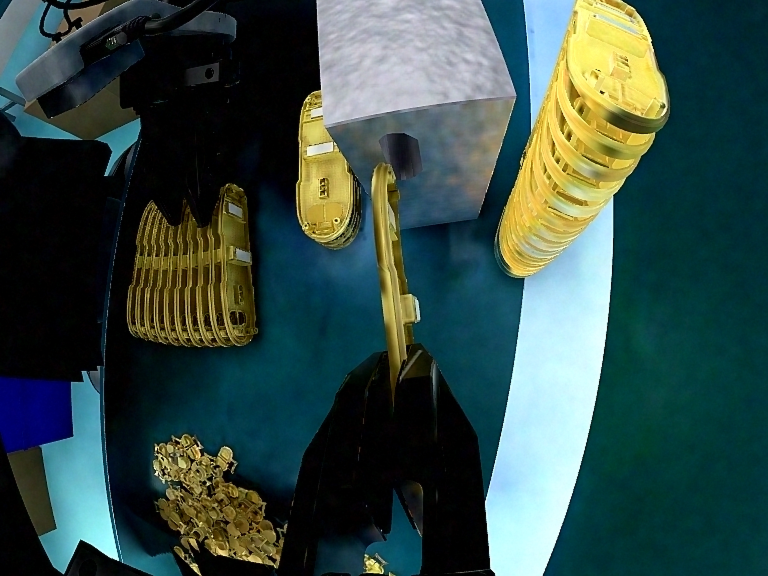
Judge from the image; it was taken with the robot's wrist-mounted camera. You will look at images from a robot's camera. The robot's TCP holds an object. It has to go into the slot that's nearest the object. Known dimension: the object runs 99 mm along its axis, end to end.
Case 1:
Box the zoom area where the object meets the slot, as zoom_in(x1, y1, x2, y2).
zoom_in(230, 50, 550, 370)
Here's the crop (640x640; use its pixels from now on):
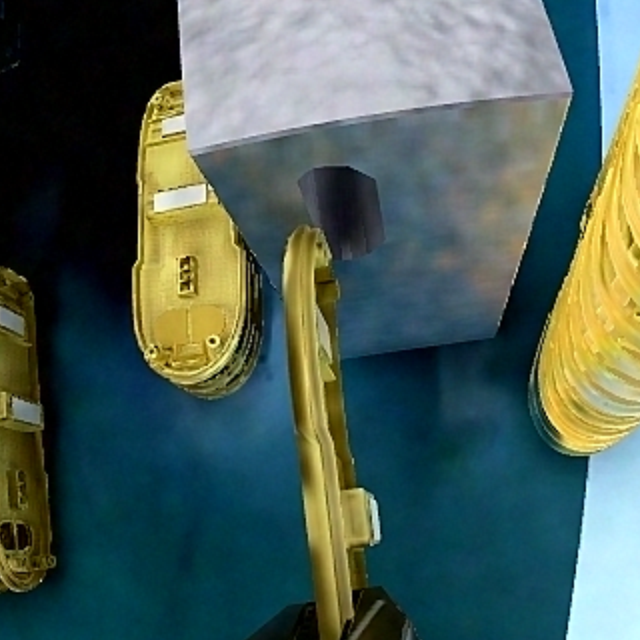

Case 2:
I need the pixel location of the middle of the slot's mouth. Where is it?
[347, 217]

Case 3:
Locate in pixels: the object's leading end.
[308, 237]

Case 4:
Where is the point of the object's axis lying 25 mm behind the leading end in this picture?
[327, 384]

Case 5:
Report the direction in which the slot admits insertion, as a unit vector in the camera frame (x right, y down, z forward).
[-0.12, -0.99, 0.10]

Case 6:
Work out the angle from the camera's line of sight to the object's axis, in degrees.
66.6

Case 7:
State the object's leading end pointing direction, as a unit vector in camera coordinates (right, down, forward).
[-0.11, -0.99, 0.09]

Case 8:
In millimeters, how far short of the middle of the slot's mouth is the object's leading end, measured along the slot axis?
2 mm

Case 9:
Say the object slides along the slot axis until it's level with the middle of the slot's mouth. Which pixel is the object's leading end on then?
[307, 227]

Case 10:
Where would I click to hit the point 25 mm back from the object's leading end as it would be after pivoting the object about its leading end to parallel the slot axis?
[328, 384]

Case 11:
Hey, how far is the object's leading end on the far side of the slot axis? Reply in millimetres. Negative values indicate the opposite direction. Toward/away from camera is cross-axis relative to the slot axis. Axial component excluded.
2

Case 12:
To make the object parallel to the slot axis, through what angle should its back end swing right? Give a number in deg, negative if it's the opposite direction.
0.5
